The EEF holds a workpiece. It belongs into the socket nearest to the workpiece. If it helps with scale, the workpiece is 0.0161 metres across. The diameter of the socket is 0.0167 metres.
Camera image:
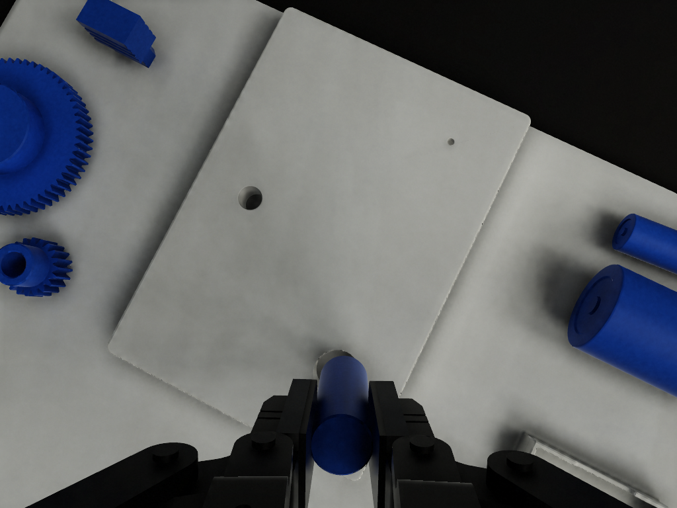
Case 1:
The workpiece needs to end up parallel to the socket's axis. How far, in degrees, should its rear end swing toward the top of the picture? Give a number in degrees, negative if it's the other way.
12
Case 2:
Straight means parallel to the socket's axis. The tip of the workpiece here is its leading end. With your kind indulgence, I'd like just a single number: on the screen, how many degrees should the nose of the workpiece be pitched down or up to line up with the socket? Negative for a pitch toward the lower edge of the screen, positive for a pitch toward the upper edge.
-12°
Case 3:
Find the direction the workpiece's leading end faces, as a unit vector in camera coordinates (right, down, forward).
[0.02, -0.11, 0.99]
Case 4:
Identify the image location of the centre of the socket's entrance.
(336, 373)
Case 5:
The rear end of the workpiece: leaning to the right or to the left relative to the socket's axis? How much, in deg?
1° right
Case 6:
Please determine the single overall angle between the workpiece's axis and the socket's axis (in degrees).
12
